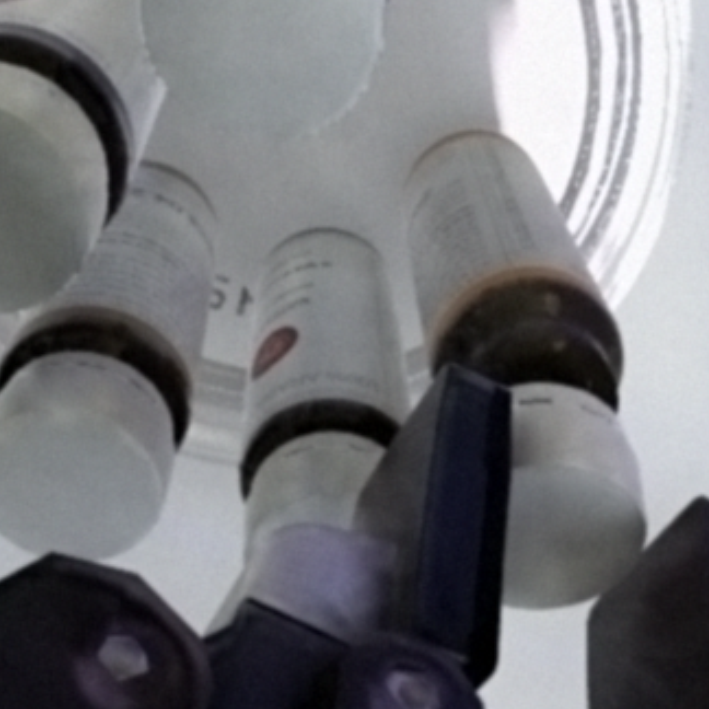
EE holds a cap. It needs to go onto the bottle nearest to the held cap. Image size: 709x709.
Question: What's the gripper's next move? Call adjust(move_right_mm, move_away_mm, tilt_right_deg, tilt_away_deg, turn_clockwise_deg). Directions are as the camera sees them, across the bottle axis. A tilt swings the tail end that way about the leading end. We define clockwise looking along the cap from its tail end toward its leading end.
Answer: adjust(2.3, 0.0, 8, -5, 0)
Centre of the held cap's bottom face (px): (534, 457)
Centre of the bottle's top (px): (541, 411)
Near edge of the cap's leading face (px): (510, 385)
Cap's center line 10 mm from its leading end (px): (540, 519)
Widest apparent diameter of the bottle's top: 158 px
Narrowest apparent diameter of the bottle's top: 130 px
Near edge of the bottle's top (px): (521, 345)
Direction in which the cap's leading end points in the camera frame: [0.04, -0.68, 0.73]
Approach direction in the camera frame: [-0.06, -0.59, 0.80]
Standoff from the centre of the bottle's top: 9 mm
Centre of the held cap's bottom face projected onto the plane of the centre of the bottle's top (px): (522, 418)
